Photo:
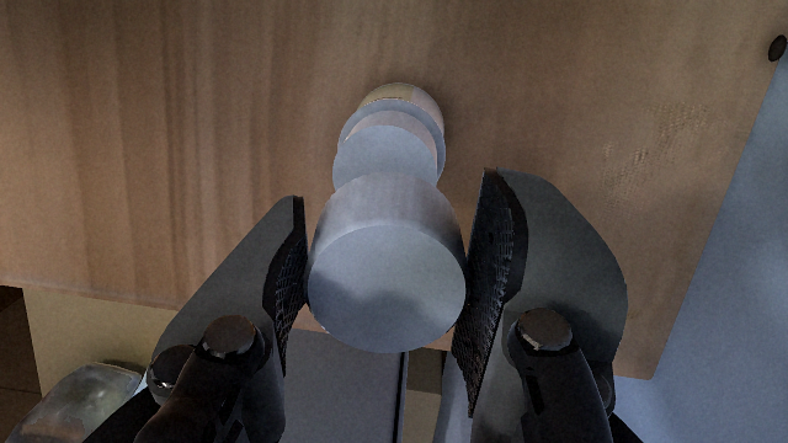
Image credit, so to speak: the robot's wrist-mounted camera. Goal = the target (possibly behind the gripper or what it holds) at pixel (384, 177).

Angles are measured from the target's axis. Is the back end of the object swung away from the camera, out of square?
Yes
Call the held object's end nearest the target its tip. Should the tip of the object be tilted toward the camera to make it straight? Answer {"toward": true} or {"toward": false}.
{"toward": false}
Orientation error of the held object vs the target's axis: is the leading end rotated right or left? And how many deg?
Left, 5°
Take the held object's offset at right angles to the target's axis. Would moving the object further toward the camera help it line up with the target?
Yes
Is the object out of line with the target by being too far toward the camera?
No
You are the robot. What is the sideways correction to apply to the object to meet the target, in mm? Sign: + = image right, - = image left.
-5.0 mm
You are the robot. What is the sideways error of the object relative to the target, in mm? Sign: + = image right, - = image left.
+5.0 mm
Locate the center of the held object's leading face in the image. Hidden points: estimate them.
x=388, y=237
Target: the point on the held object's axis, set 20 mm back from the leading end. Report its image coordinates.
x=386, y=283
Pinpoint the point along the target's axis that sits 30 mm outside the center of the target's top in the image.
x=373, y=214
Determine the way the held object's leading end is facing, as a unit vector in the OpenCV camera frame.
[0.01, -0.48, 0.88]
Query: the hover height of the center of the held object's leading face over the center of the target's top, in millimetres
29.7 mm
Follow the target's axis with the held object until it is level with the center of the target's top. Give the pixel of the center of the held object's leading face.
x=396, y=197
